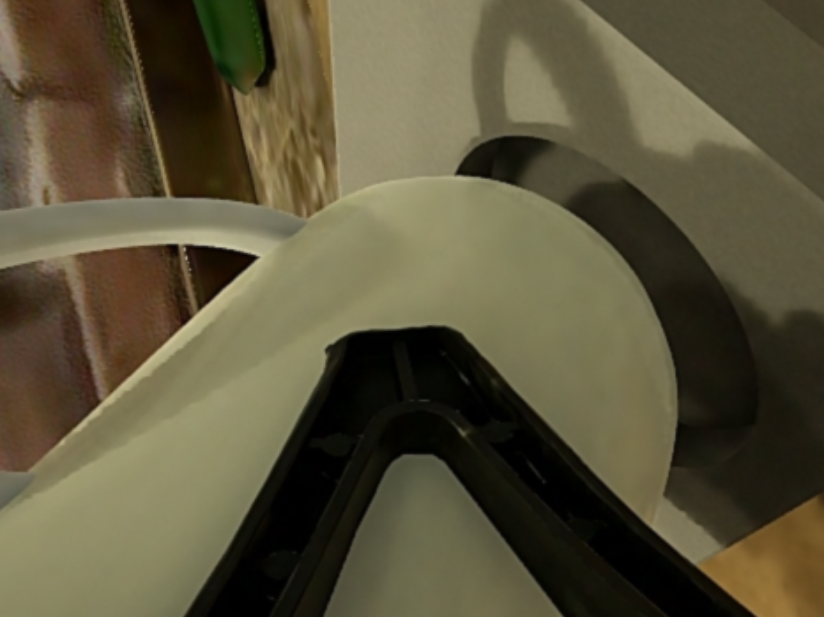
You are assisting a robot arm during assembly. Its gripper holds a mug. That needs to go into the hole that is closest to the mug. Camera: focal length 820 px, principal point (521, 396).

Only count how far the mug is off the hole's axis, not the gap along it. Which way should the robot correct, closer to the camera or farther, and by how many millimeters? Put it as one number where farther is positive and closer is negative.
-3.1 mm

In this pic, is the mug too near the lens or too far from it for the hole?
Too far

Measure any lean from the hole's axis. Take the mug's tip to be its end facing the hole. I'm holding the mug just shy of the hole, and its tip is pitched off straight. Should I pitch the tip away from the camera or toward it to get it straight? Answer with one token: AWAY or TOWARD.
TOWARD

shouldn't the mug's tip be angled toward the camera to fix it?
yes

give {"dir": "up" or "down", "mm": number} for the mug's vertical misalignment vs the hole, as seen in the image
{"dir": "up", "mm": 9.6}

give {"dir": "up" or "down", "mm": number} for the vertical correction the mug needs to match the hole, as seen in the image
{"dir": "down", "mm": 9.6}

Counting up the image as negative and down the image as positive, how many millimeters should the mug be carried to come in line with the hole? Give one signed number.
+9.6 mm

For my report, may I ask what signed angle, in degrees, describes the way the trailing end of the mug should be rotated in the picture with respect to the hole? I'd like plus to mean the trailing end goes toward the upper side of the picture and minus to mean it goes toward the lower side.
+13.9°

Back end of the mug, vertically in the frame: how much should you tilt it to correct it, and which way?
13.9°, up
